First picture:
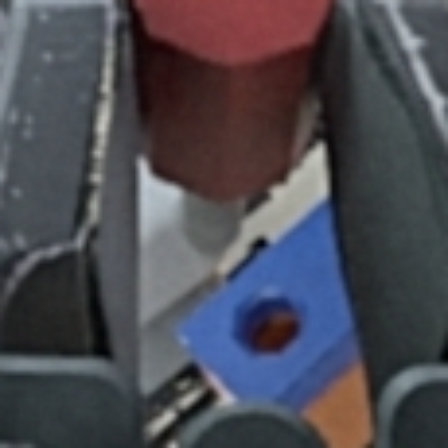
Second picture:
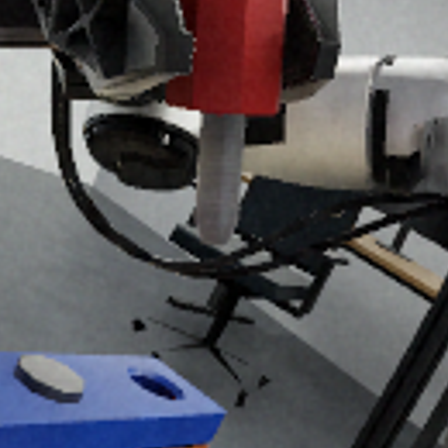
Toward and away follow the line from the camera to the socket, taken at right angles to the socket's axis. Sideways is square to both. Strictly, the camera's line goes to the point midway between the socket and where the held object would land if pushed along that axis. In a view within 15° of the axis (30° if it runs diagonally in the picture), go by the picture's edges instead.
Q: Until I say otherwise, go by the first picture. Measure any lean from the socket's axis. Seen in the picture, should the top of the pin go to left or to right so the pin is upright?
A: left
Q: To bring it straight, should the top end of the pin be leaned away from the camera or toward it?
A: Lean it 12.5 degrees away from the camera.
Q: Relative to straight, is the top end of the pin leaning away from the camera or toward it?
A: It leans 12.5 degrees toward the camera.
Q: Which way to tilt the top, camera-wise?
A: Away from the camera.
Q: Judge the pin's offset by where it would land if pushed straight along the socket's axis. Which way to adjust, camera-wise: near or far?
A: Far.
